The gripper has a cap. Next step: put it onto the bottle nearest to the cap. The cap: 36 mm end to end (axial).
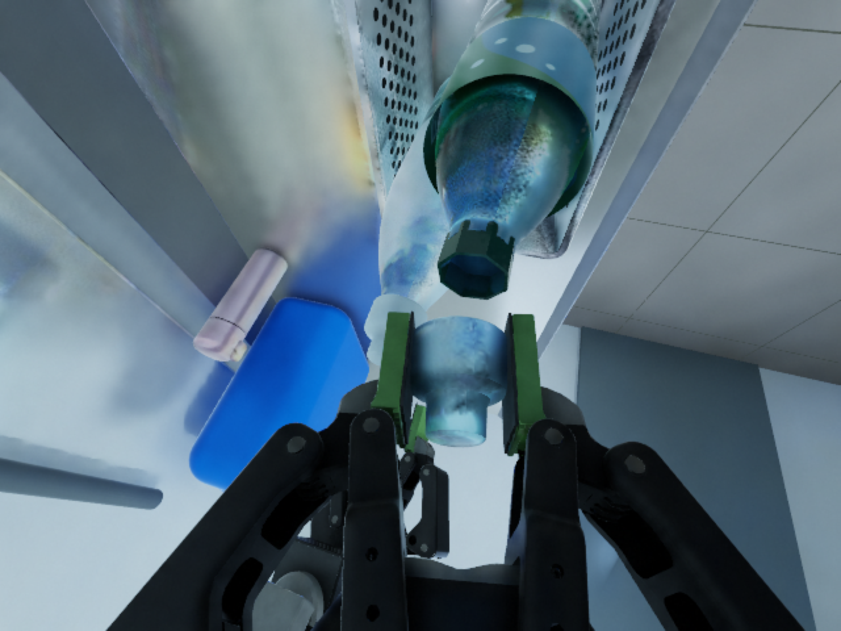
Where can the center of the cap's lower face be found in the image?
[458, 339]

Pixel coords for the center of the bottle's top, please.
[472, 277]

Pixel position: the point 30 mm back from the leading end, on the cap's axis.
[455, 422]

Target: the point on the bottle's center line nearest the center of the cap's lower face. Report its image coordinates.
[457, 333]

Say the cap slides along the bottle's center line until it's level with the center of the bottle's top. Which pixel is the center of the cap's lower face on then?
[473, 284]

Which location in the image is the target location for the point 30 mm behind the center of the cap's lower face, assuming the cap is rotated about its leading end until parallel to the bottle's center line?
[438, 419]

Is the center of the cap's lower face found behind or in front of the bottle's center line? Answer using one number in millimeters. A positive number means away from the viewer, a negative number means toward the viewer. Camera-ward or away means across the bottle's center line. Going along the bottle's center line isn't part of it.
4

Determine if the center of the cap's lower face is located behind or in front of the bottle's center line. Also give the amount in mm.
Behind, 4 mm

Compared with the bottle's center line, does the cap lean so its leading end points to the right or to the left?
Left

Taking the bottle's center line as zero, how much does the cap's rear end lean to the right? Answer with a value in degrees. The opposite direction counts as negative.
11

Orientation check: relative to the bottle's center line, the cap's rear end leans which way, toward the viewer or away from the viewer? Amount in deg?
Toward, 1°
